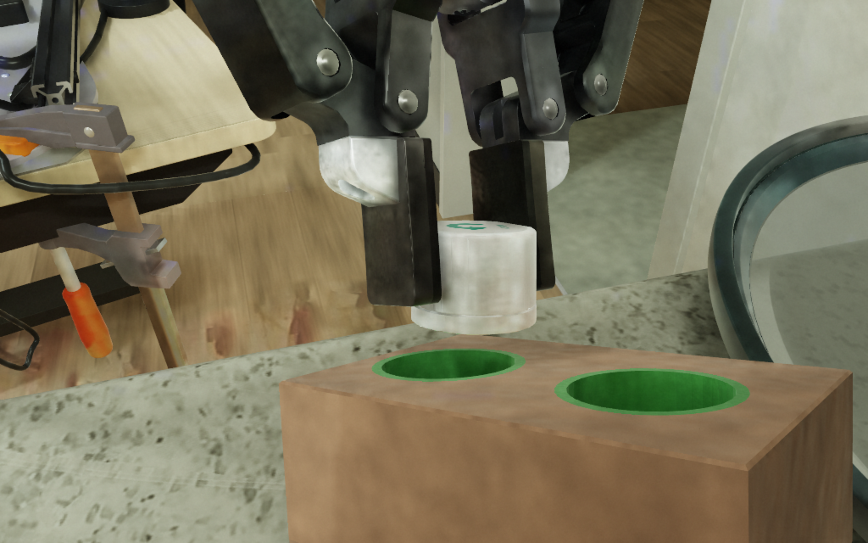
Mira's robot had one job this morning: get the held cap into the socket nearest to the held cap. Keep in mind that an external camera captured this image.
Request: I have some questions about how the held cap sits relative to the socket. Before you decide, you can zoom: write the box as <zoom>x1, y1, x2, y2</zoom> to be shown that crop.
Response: <zoom>330, 140, 620, 430</zoom>
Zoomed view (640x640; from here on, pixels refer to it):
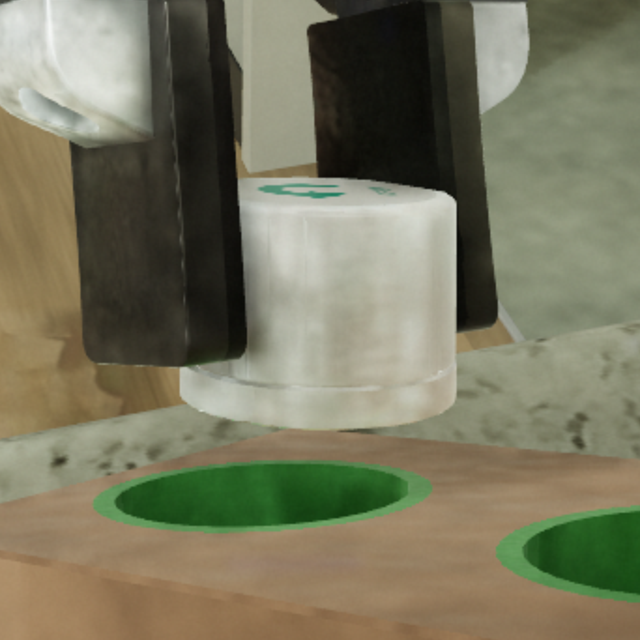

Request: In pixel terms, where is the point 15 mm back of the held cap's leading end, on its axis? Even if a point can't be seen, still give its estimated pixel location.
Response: (320, 262)

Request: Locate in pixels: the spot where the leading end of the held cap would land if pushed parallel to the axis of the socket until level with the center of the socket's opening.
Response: (320, 479)

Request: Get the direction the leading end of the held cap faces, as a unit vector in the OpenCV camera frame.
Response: [-0.02, 0.98, 0.18]

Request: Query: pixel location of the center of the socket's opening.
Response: (262, 492)

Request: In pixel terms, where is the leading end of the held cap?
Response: (317, 394)

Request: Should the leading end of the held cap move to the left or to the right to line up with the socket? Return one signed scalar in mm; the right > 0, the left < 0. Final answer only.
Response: -6.5

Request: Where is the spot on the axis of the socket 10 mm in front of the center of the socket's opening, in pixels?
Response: (258, 401)

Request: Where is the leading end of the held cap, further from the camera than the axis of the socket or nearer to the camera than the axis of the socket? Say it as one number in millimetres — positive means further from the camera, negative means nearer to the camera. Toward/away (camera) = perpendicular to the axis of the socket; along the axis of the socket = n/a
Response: 5.9

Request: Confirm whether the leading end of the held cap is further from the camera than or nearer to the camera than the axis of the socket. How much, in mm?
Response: 5.9 mm further

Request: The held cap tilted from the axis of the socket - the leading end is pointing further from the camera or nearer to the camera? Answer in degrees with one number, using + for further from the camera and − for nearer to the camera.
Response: 5

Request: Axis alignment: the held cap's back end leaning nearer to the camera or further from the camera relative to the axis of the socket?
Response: nearer

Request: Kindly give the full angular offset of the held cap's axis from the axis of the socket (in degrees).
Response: 7

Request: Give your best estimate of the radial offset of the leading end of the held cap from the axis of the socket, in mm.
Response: 8.8
